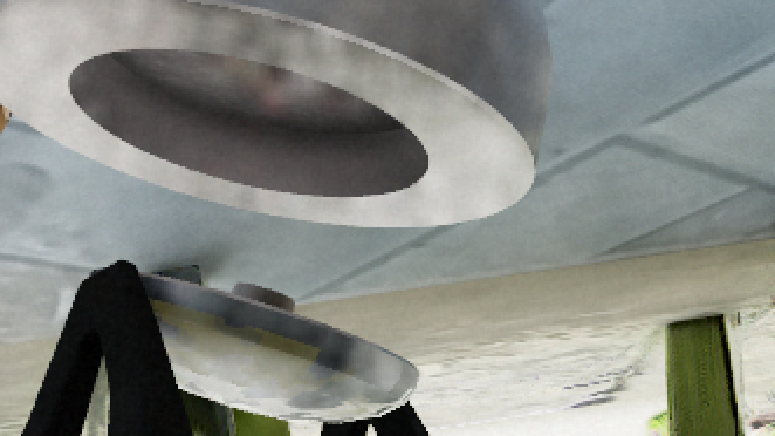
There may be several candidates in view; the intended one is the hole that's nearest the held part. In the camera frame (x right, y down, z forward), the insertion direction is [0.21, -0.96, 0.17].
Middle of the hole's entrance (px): (248, 131)
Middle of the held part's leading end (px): (265, 291)
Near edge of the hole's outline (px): (260, 62)
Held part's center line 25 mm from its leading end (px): (232, 399)
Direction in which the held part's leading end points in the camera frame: [0.29, -0.95, 0.08]
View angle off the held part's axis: 83°
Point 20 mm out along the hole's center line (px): (228, 219)
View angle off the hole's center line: 71°
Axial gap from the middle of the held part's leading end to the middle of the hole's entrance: 30.0 mm
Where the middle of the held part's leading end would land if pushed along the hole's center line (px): (294, 165)
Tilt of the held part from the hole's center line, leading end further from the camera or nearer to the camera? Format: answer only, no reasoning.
Nearer
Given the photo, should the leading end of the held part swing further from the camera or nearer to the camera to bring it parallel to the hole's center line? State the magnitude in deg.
Further, 5°
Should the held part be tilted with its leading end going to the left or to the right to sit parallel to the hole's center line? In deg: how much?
Left, 4°
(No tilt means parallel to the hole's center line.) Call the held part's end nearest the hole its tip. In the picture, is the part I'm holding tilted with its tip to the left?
No
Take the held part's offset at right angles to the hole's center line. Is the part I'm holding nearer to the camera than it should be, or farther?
It's farther than it should be.
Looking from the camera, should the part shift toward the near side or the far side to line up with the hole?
Near side
